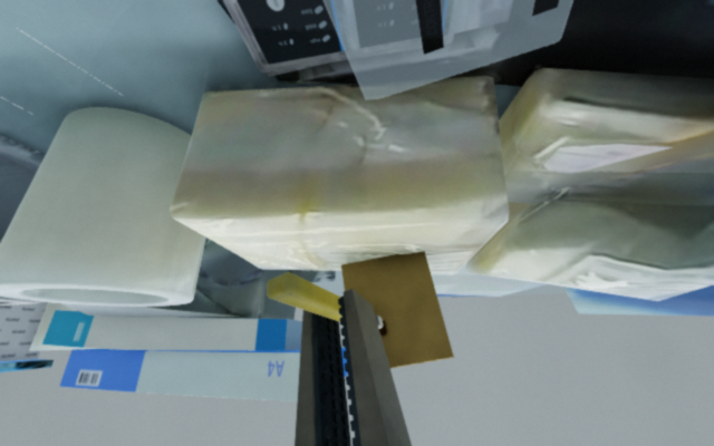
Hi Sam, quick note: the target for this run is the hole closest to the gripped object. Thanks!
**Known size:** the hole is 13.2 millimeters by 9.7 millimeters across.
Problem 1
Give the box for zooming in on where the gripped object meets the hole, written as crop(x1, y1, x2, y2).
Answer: crop(330, 280, 450, 400)
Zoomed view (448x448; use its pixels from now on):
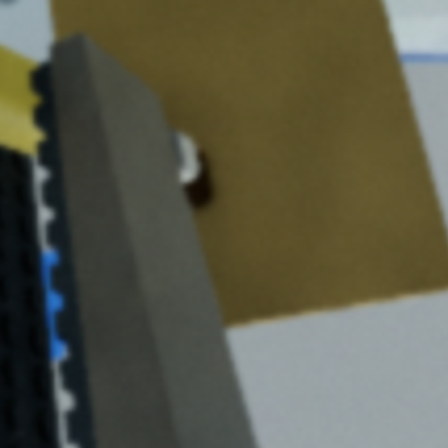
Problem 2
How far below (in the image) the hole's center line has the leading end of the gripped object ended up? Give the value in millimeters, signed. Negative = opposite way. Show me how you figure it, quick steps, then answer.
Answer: Leading end at (169, 166), hole at (168, 179)
Gap along the axis ≈ 10.4 mm
Pushed straight in, it lands at (173, 168)
Its miss has a component of 10.3 px toward the top of the picture
Scale that way ≈ 6.65 px/mm
Offset = 10.3 / 6.65 = 1.5 mm
Answer: -1.5
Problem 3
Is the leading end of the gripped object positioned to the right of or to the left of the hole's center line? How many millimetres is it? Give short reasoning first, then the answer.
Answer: Leading end at (169, 166), hole at (168, 179)
Gap along the axis ≈ 10.4 mm
Pushed straight in, it lands at (173, 168)
Its miss has a component of 5.9 px to the right
Scale that way ≈ 6.28 px/mm
Offset = 5.9 / 6.28 = 0.9 mm
Answer: 0.9 mm right
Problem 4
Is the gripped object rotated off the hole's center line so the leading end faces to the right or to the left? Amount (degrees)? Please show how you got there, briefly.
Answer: Leading end at (169, 166)
30 mm back along its center line: (78, 129)
If it were straight, that would be at (154, 155)
The difference has a component of 77.5 px to the left
At about 7.93 px/mm, that's 77.5 / 7.93 = 9.8 mm
Its back end leans asin(9.8 / 30) = 19° that way, so its leading end points to the right
Answer: 19° right
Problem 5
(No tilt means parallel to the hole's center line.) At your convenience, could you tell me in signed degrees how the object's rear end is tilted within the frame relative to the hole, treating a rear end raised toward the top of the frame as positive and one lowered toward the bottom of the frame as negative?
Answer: +7°
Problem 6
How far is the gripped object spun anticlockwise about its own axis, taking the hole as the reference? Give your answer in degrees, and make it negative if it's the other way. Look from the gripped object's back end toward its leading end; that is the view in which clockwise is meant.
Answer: 5
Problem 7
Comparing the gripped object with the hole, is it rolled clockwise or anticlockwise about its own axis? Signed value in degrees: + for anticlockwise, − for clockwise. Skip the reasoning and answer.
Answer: 5
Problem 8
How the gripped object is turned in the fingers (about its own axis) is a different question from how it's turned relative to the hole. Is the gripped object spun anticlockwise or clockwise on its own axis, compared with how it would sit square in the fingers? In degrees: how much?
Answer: 2° clockwise
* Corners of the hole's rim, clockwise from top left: (122, 154), (202, 140), (215, 204), (132, 218)
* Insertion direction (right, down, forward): [0.12, 0.38, 0.91]
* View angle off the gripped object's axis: 24°
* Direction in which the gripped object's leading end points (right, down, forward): [0.44, 0.45, 0.78]
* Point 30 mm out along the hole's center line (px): (153, 172)
